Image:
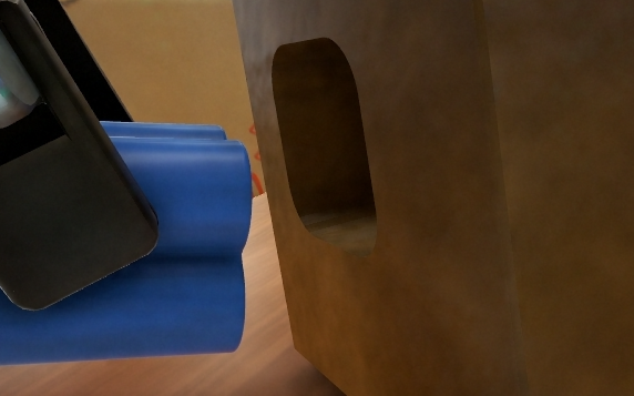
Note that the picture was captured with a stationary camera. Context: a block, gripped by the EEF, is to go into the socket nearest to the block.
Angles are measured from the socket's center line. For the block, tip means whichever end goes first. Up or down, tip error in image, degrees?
Down 13.8°
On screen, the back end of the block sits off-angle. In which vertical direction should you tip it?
Down
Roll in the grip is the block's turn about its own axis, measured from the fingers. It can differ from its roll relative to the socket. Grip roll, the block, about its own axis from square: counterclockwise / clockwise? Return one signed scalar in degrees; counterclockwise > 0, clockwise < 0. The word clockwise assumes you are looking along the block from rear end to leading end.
10.2
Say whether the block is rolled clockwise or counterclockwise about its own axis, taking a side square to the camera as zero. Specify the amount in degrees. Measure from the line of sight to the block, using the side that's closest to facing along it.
Clockwise, 16.5°
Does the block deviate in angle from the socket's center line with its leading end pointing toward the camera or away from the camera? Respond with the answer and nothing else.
Toward
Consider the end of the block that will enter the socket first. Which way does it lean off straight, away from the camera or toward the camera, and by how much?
Toward the camera, 2.3°
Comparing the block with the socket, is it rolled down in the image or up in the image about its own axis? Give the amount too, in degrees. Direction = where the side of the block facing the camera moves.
Down, 5.4°
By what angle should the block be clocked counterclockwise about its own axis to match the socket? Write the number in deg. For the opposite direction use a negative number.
5.4
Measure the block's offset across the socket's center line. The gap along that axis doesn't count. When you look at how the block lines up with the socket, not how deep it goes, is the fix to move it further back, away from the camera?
Yes
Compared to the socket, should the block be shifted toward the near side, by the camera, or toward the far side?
Toward the far side, 4.7 mm.
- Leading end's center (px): [227, 232]
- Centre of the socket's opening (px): [318, 146]
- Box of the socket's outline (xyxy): [265, 32, 384, 269]
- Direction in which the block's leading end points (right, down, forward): [0.96, 0.01, 0.28]
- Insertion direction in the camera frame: [0.92, -0.22, 0.33]
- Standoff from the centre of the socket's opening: 22.6 mm
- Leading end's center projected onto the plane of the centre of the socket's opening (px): [342, 202]
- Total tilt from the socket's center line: 14.0°
